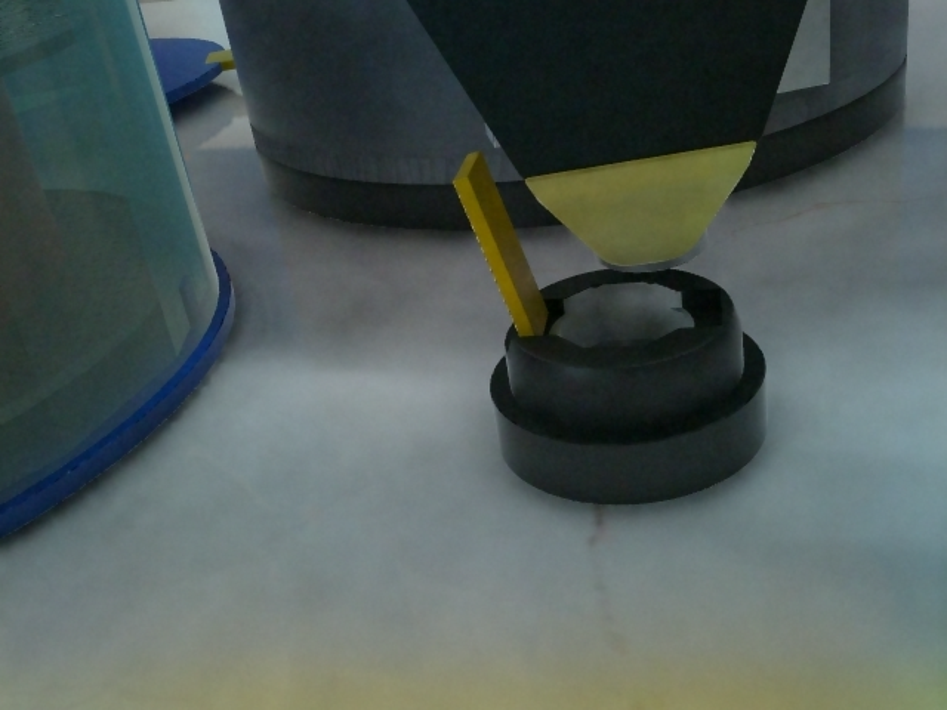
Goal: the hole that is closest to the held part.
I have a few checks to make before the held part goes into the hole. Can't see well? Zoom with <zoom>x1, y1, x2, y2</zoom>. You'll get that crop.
<zoom>410, 90, 800, 480</zoom>
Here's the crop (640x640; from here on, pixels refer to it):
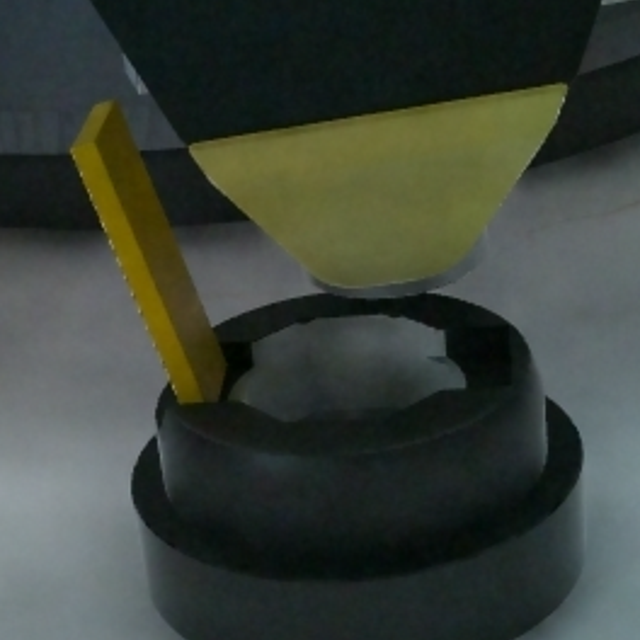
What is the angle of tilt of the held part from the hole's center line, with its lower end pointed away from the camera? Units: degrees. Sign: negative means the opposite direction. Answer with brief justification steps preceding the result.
If it were straight, the held part would be seen about 67° from end-on
It's seen about 66° from end-on
Its tail end leans 67 - 66 = 1° nearer to the camera, so its lower end points further from the camera
Answer: 1
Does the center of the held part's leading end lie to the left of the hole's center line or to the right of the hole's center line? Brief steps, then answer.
Lower end at [394, 259], hole at [359, 362]
Gap along the axis ≈ 5.4 mm
Pushed straight in, it lands at [397, 300]
Its miss has a component of 43.4 px to the right
Scale that way ≈ 8.7 px/mm
Offset = 43.4 / 8.7 = 5.0 mm
Answer: right
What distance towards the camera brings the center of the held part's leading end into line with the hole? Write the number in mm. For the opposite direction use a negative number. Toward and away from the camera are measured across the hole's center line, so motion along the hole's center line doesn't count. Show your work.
Lower end at [394, 259], hole at [359, 362]
Gap along the axis ≈ 5.4 mm
Pushed straight in, it lands at [397, 300]
Its miss has a component of 58.6 px further from the camera
Scale that way ≈ 3.71 px/mm
Offset = 58.6 / 3.71 = 15.8 mm
Answer: 15.8
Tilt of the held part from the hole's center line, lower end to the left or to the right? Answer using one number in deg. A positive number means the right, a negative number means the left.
2
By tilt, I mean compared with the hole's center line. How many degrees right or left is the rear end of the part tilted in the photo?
2° left.
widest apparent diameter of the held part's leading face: 188 px
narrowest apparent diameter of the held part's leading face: 75 px
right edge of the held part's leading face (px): [488, 247]
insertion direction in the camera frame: [0.15, 0.87, 0.47]
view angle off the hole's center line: 63°
